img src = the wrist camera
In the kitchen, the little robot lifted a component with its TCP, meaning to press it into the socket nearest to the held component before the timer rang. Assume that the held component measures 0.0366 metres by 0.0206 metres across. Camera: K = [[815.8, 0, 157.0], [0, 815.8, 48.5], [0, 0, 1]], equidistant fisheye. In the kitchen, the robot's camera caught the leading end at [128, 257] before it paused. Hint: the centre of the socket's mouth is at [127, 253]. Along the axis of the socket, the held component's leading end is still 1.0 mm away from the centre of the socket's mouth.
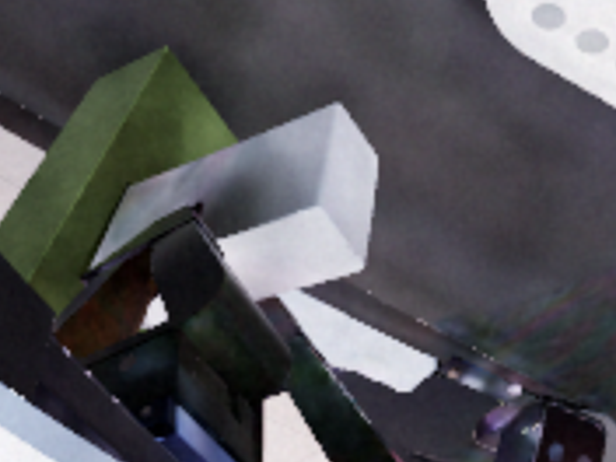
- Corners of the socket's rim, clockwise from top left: [128, 180], [171, 233], [127, 329], [76, 275]

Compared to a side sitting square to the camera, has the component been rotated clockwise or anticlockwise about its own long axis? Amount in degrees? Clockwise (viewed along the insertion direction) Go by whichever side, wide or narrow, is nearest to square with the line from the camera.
36° anticlockwise
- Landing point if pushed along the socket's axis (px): [125, 258]
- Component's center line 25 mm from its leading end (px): [201, 234]
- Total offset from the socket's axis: 2 mm
